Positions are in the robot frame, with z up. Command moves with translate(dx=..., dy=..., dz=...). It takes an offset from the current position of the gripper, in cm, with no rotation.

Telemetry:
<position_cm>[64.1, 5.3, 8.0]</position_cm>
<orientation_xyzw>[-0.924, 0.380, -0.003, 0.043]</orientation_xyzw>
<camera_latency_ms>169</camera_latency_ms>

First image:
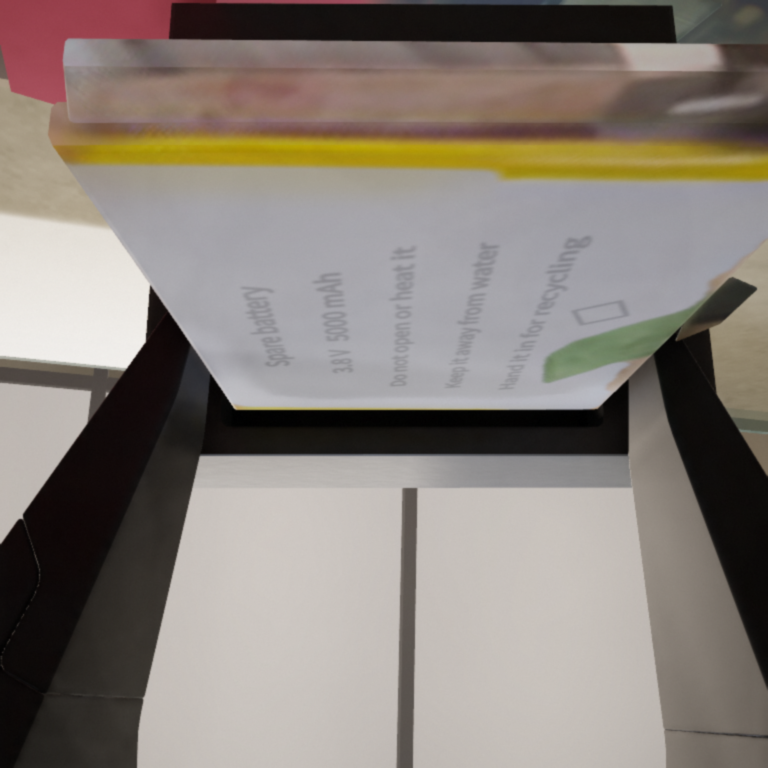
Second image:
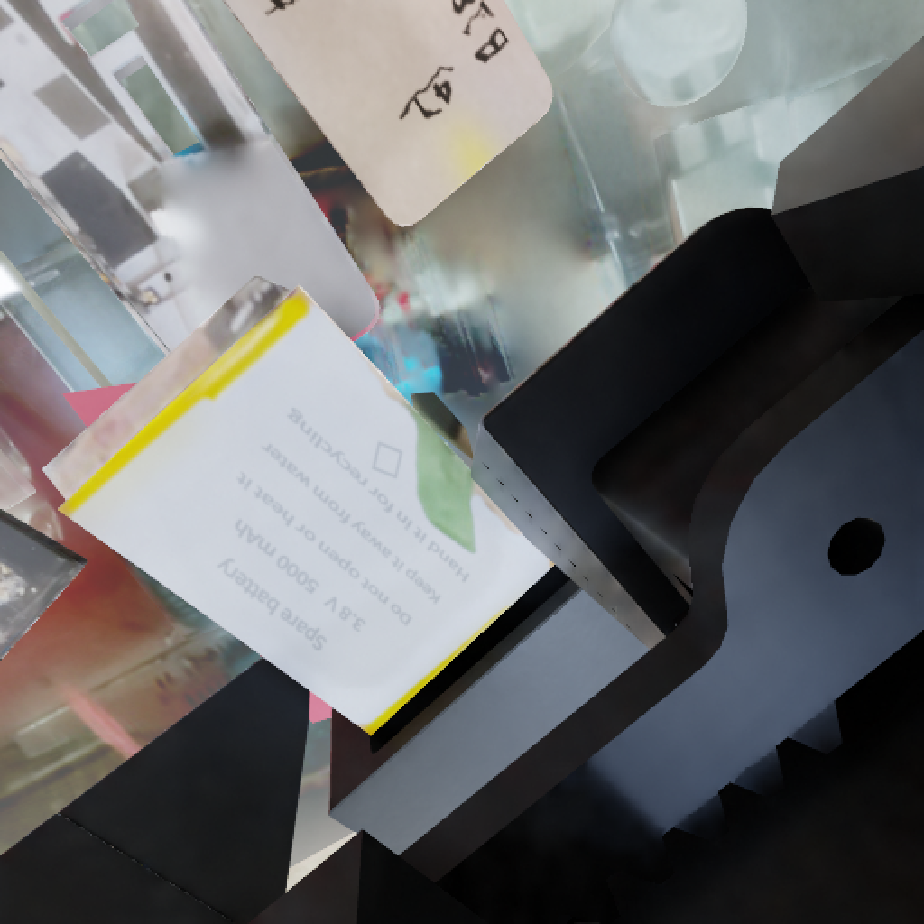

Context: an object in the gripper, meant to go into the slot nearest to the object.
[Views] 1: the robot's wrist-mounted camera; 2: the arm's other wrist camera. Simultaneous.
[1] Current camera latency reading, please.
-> 169 ms
